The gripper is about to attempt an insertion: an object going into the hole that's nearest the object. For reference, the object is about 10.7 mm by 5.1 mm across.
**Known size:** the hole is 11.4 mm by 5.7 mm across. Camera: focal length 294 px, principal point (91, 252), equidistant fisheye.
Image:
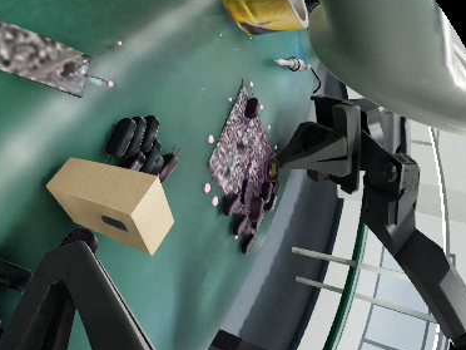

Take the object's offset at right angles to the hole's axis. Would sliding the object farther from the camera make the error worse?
No

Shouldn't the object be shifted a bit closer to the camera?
No

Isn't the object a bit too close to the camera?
Yes

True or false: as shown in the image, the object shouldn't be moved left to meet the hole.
True

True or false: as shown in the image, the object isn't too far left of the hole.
False
